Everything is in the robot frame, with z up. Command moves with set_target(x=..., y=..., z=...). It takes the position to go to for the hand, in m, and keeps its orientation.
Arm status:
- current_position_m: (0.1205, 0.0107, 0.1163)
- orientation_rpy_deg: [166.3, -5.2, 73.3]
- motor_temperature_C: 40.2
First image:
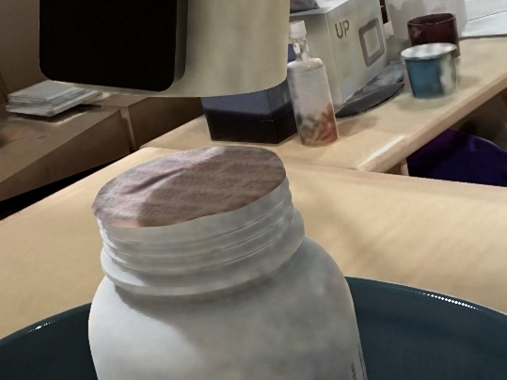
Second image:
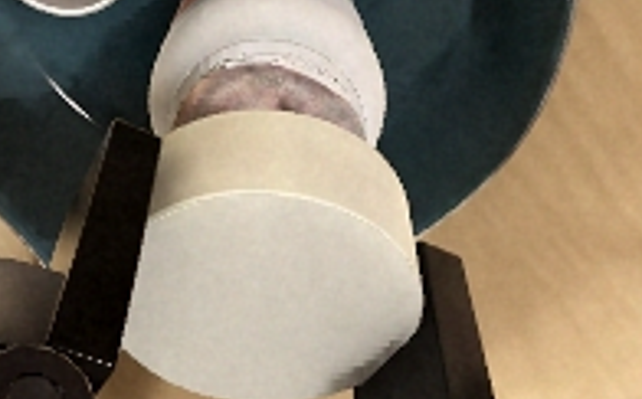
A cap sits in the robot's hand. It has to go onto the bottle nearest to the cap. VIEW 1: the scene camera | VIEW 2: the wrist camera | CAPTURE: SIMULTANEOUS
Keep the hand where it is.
set_target(x=0.1205, y=0.0107, z=0.1163)
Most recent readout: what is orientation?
[166.3, -5.2, 73.3]
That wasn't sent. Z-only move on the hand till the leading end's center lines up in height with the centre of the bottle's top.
set_target(x=0.1205, y=0.0107, z=0.0947)
